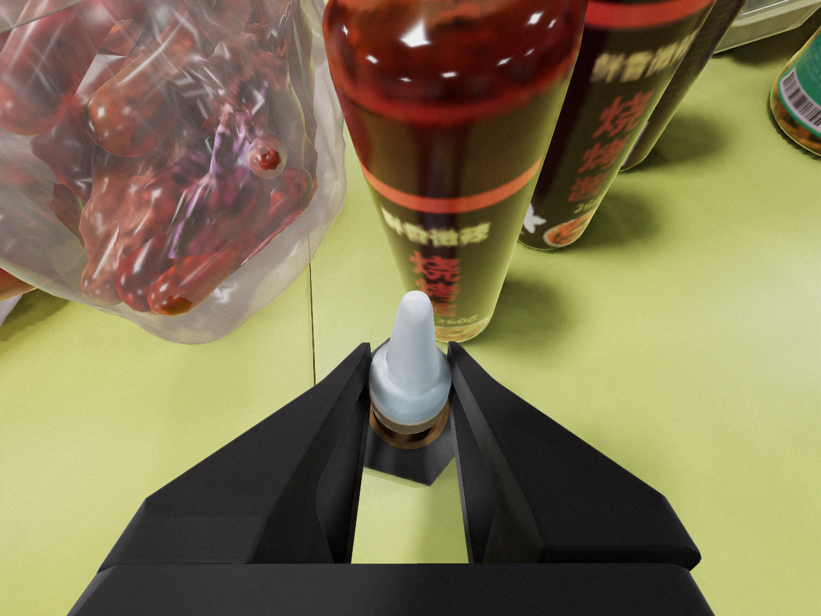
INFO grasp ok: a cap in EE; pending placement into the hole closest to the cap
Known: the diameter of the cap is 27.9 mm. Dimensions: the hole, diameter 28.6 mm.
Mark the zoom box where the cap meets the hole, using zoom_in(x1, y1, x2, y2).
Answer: zoom_in(300, 270, 560, 530)
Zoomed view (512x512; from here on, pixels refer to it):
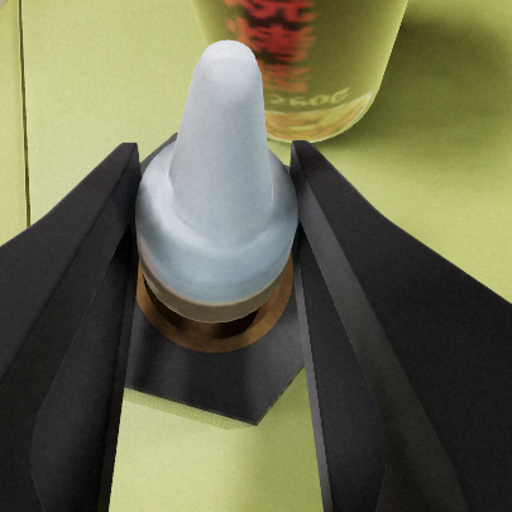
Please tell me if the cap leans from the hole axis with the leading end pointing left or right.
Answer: Right
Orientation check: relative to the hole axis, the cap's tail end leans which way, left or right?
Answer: Left
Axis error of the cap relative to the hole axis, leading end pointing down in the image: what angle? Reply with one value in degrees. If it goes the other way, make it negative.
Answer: 5
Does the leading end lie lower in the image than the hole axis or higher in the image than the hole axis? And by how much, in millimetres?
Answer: 0.3 mm higher
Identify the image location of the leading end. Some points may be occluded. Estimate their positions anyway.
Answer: (213, 247)
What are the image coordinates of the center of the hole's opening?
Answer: (213, 263)
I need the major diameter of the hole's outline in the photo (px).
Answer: 146
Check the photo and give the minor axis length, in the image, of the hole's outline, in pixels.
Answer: 138
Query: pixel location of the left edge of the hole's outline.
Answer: (141, 260)
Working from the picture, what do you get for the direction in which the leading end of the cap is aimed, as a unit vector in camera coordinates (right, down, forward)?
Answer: [-0.04, 0.58, 0.81]
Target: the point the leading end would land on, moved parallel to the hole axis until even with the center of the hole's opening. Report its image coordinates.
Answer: (204, 261)
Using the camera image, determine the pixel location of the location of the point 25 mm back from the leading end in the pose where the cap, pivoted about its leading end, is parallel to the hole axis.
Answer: (240, 203)
